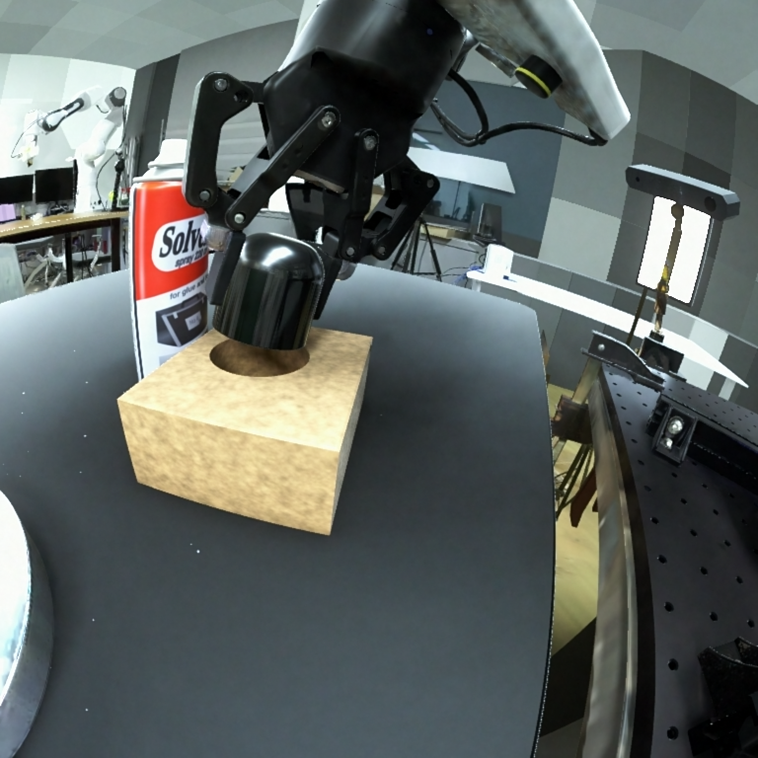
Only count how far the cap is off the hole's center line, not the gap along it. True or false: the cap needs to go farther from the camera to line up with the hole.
False
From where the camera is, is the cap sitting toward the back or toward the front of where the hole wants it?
back
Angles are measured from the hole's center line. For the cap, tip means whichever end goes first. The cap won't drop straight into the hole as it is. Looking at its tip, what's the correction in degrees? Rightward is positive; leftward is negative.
+11.3°
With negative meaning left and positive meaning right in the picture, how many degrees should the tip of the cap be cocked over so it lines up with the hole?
11.3°
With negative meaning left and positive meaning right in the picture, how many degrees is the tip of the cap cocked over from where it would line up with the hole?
-11.3°
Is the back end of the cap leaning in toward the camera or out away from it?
away
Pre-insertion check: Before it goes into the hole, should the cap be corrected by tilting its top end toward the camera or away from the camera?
Its top end should be tilted 4.0° toward the camera.
